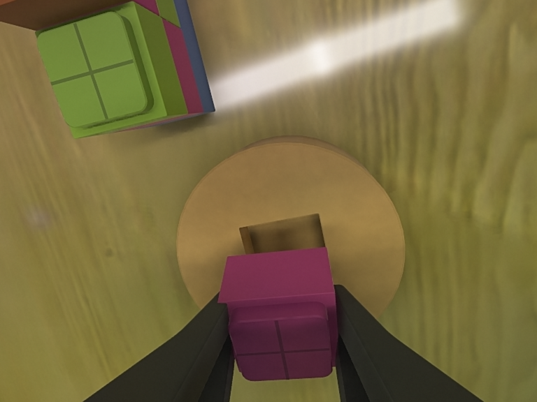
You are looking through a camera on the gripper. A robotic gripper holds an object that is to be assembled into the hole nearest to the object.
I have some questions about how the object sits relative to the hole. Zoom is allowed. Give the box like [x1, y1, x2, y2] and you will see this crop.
[140, 120, 410, 390]
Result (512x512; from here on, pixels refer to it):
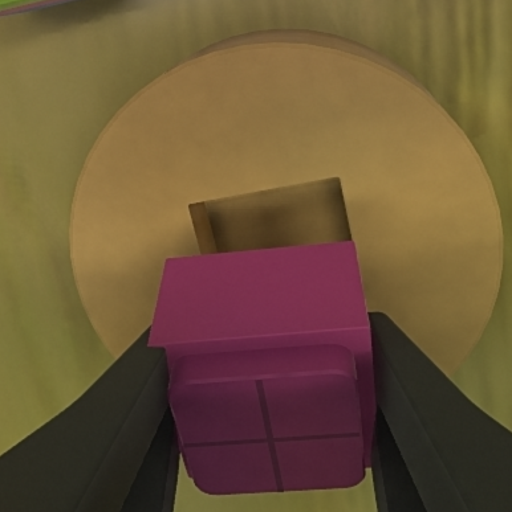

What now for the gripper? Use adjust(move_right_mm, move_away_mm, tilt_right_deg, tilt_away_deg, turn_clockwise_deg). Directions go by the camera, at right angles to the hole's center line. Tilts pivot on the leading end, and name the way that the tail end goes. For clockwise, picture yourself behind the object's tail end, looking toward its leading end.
adjust(0.0, 0.4, -6, -14, -6)

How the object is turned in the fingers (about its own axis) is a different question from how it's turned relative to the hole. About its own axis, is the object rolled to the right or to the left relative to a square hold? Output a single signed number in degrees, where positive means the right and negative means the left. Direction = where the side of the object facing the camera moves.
-7
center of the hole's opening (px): (278,260)
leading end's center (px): (270,319)
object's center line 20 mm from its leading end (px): (270,414)
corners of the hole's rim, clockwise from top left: (187,204), (339,176), (367,316), (223,337)
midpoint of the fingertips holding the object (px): (273,340)
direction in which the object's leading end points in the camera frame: [0.03, -0.51, 0.86]
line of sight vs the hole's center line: 25°
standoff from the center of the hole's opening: 25.1 mm
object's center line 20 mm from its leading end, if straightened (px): (261,388)
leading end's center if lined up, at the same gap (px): (270,321)
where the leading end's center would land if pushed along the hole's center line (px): (278,259)
